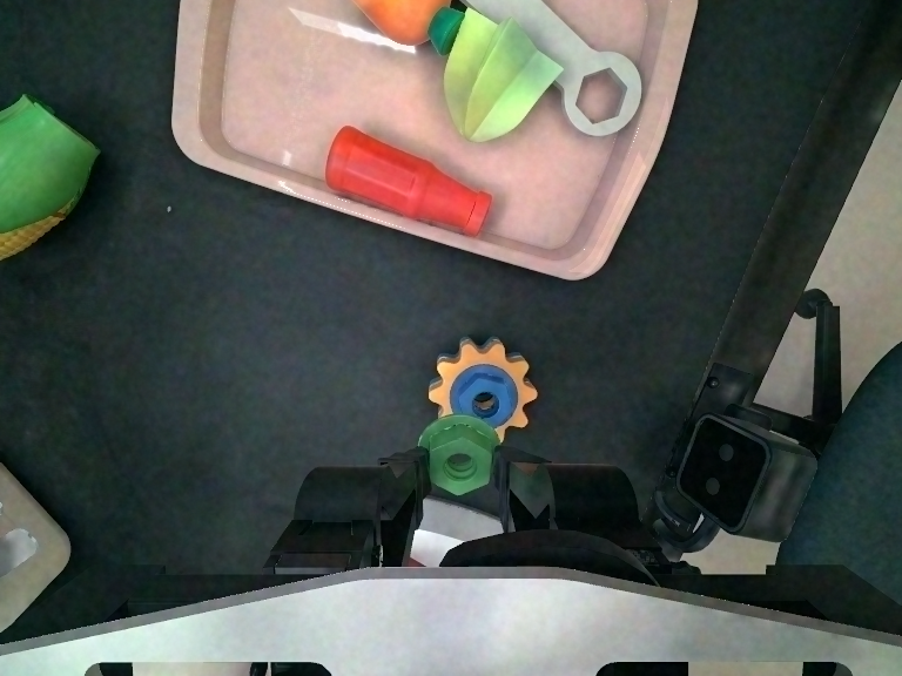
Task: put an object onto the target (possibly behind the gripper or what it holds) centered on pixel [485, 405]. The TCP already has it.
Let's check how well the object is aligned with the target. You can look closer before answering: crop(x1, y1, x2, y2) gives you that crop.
crop(360, 340, 550, 530)
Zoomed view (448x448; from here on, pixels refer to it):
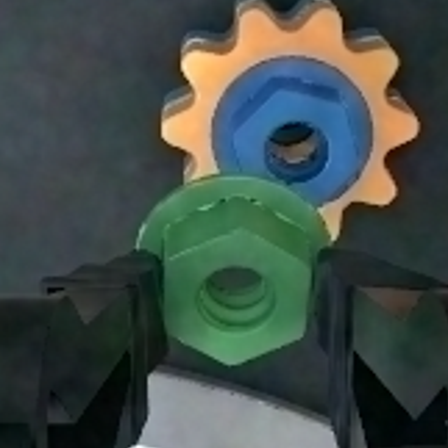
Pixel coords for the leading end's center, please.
(234, 256)
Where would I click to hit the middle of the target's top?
(296, 152)
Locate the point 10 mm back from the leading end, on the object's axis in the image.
(235, 291)
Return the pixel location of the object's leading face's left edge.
(137, 269)
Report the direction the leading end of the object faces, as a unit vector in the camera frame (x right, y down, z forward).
[-0.01, -0.35, 0.94]
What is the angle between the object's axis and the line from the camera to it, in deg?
34 deg
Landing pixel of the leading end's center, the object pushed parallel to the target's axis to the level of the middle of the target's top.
(229, 194)
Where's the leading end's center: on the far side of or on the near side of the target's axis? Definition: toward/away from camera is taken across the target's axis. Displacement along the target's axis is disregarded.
far side
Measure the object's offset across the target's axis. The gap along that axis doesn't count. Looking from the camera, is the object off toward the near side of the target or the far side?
Far side
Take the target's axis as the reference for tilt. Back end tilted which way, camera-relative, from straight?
Away from the camera.
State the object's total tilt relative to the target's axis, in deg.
10 deg
